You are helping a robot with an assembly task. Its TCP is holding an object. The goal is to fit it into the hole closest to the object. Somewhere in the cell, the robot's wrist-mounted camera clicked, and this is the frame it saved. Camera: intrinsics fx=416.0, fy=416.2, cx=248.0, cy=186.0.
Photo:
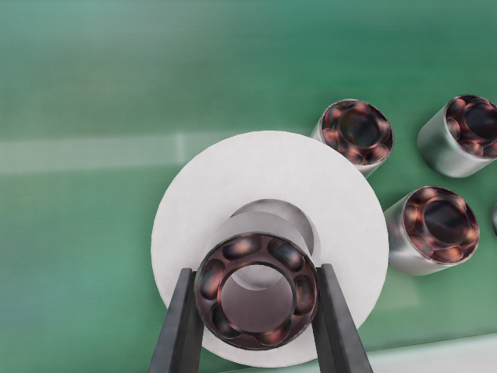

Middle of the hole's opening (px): (269, 250)
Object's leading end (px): (256, 262)
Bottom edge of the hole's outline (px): (269, 301)
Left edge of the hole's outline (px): (217, 250)
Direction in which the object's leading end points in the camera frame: [0.02, -0.16, 0.99]
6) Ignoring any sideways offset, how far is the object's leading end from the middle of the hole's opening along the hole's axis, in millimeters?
Unclear from nearly end-on: about 3 to 23 mm. A side view would settle it.
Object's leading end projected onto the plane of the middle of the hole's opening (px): (256, 259)
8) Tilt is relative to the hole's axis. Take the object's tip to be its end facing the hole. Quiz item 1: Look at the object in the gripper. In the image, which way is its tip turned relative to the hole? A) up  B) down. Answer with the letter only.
A
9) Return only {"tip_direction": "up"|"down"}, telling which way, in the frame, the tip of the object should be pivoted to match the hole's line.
{"tip_direction": "down"}
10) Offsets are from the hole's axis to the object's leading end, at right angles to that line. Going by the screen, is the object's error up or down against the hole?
The error is down on the screen.
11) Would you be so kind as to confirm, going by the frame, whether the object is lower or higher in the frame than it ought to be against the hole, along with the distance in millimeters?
Lower, 4.1 mm
